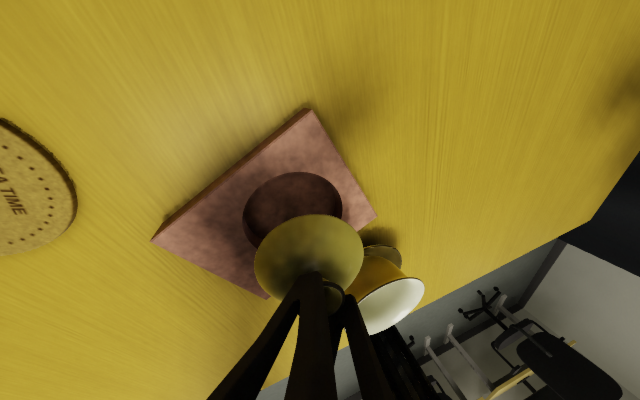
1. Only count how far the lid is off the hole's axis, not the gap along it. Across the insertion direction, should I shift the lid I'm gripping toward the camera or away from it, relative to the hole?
I should shift it toward the camera.

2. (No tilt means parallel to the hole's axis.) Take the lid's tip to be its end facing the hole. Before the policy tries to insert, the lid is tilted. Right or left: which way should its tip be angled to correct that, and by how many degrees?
Left, 5 degrees

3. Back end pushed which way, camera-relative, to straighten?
Away from the camera.

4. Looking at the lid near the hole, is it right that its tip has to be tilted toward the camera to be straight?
Yes

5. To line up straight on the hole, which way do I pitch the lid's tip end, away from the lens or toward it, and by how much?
Toward the lens, 8°
